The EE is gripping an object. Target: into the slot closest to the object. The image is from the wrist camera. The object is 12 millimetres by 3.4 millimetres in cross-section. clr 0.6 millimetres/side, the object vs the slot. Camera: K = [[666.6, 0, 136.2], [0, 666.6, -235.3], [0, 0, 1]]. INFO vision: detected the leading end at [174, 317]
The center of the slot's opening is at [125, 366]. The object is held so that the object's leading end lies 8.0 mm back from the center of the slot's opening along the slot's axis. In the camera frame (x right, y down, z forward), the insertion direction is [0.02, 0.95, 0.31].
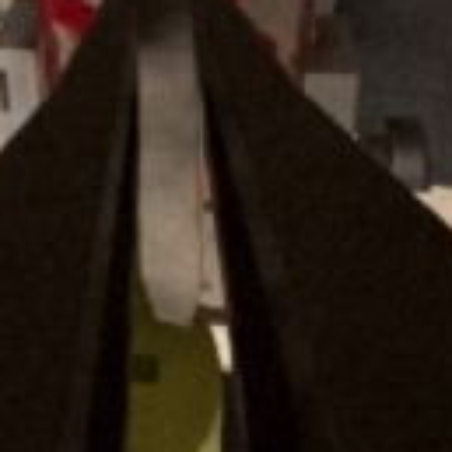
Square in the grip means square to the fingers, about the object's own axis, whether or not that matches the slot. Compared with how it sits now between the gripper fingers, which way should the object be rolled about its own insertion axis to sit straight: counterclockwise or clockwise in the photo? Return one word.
counterclockwise
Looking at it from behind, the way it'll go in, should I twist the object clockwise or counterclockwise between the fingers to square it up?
counterclockwise
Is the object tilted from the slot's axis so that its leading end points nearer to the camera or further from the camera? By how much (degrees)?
nearer, 1°
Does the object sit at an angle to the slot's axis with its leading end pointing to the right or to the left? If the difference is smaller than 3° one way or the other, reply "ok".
ok
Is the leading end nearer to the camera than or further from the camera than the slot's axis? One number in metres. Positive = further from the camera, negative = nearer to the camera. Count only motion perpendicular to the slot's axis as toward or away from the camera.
+0.0032
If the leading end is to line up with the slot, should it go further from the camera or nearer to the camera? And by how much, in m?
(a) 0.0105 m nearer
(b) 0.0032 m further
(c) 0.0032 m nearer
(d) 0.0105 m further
c
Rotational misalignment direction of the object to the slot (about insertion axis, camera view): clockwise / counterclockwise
clockwise
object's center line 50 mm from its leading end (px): [166, 101]
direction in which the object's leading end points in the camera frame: [0.04, 0.96, 0.29]
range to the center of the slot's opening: 16.8 cm
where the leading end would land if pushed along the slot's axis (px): [174, 346]
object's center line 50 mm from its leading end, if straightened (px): [172, 105]
